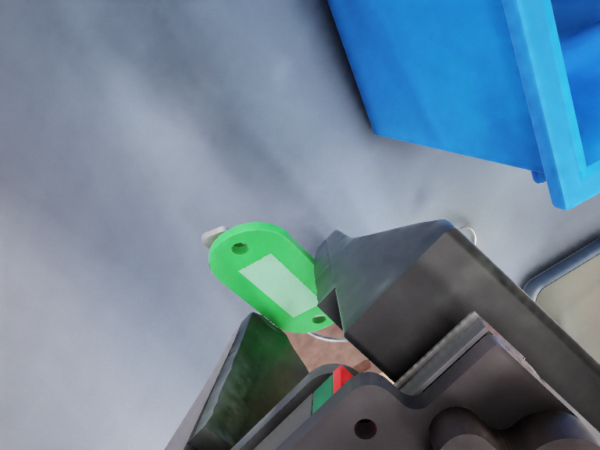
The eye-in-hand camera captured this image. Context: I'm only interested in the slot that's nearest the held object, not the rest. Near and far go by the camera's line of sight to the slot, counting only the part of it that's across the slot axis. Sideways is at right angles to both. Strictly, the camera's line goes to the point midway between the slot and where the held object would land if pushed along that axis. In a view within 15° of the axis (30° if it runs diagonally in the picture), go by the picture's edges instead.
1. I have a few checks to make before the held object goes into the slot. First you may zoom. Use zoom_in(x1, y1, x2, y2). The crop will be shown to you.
zoom_in(120, 140, 430, 450)
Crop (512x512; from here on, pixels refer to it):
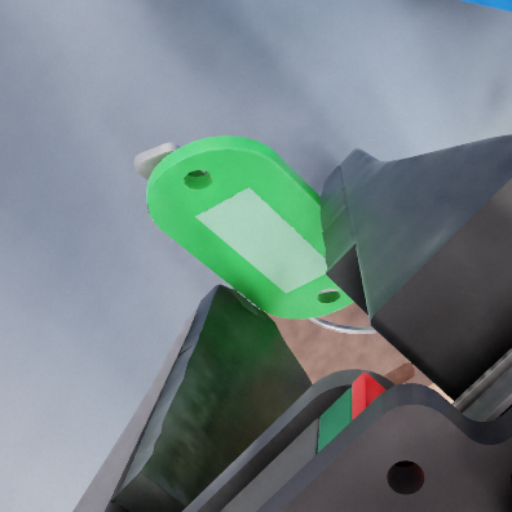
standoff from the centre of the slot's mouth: 0.014 m
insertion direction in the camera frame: [0.52, 0.55, 0.65]

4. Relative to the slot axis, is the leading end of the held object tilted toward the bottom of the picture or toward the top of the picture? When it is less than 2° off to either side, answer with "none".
none

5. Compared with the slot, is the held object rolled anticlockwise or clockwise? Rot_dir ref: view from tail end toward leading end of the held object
clockwise
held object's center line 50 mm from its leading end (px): [212, 197]
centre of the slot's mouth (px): [369, 393]

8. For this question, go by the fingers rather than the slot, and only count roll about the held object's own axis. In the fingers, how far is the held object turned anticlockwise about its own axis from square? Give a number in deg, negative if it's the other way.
-34.5
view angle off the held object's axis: 38.7°
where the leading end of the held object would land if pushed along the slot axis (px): [409, 361]

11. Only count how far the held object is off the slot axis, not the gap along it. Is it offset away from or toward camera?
Toward

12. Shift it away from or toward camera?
Away

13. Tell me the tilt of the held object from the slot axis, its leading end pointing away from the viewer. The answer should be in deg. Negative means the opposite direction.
-0.7
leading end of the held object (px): [374, 331]
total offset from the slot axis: 0.010 m
